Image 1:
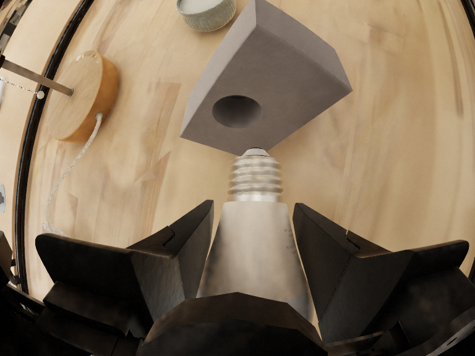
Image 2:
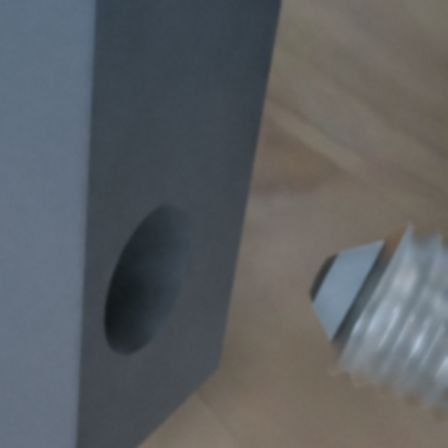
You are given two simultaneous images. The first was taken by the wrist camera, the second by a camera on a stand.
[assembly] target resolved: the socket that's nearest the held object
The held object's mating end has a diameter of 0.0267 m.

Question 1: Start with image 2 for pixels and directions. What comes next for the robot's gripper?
Tilt the held object's rear end 6° toward the top of the picture and 11° toward the viewer, pivoting on its leading end. Shift the held object 9 mm toward the bottom of the picture and 4 mm toward the viewer. Then push it straight in.
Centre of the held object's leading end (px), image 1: (256, 148)
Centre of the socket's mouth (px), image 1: (237, 113)
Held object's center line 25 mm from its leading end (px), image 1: (255, 199)
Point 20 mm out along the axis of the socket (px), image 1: (235, 142)
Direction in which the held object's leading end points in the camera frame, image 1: [0.03, -0.98, 0.21]
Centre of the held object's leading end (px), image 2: (316, 274)
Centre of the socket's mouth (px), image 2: (150, 281)
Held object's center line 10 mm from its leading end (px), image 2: (385, 302)
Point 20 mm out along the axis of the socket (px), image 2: (263, 321)
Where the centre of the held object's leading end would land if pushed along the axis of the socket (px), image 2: (178, 234)
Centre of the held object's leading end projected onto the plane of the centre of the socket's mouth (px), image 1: (256, 112)
